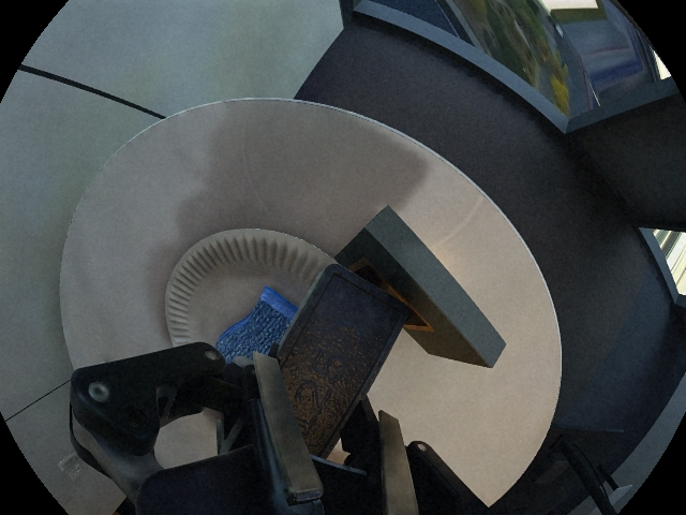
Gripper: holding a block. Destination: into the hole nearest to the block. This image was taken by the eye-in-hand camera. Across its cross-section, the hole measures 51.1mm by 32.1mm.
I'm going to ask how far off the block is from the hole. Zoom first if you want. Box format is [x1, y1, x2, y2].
[80, 130, 430, 480]
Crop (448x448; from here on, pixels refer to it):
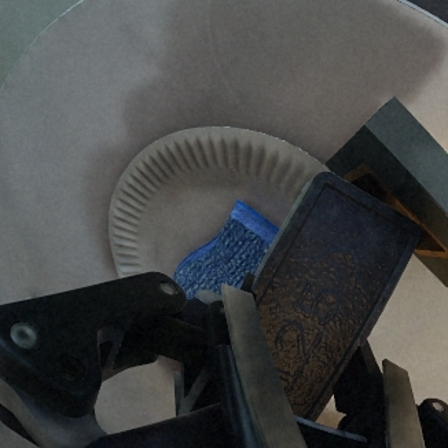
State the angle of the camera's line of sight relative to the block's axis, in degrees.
79
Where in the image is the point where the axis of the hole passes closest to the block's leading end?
(384, 228)
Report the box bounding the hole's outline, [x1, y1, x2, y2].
[349, 171, 446, 252]
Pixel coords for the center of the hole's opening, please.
(395, 215)
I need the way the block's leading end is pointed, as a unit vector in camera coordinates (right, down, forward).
[0.48, -0.84, 0.25]
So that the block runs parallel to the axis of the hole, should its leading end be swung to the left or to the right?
Right
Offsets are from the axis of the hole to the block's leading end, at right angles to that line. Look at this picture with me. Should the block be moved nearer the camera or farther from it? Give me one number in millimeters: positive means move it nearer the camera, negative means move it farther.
-13 mm
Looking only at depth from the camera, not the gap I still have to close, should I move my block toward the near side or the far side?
Toward the far side.
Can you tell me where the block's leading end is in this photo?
(365, 200)
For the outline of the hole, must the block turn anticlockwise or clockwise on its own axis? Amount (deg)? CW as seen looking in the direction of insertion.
0 deg
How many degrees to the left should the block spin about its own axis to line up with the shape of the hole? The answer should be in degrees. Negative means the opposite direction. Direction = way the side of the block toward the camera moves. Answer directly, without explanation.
0
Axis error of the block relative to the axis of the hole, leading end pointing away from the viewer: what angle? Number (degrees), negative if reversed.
-6
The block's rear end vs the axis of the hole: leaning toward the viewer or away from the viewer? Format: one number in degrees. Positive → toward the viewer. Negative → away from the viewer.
-6
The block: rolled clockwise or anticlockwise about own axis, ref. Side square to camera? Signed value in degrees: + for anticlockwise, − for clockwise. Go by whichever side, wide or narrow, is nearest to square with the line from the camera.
-14
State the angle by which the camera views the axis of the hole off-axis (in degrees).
72
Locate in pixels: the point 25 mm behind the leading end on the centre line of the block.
(337, 250)
